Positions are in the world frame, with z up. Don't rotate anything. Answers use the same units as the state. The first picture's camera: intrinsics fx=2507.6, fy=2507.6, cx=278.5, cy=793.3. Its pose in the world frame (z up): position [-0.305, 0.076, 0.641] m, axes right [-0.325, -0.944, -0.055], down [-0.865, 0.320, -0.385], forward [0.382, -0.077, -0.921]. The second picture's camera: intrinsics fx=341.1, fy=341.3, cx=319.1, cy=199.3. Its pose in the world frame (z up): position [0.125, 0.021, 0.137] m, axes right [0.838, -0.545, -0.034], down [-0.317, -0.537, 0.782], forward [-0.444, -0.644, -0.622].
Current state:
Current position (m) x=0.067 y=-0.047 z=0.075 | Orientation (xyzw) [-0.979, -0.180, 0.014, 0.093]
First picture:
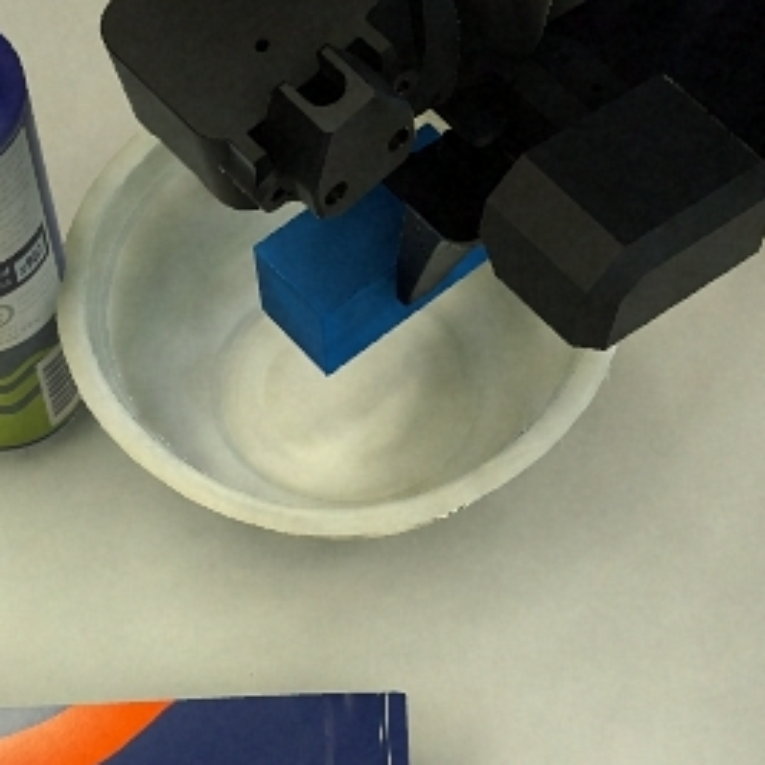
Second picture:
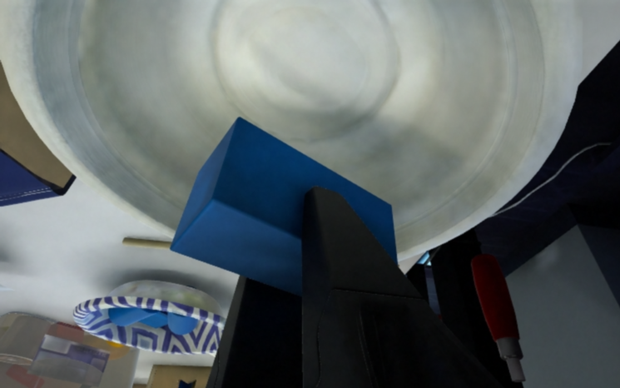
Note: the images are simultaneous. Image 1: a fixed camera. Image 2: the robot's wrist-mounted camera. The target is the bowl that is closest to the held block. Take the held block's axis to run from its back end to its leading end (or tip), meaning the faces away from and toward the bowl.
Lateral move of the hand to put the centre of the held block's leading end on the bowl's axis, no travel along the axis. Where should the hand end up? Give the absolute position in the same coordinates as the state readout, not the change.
x=0.072 y=-0.037 z=0.075
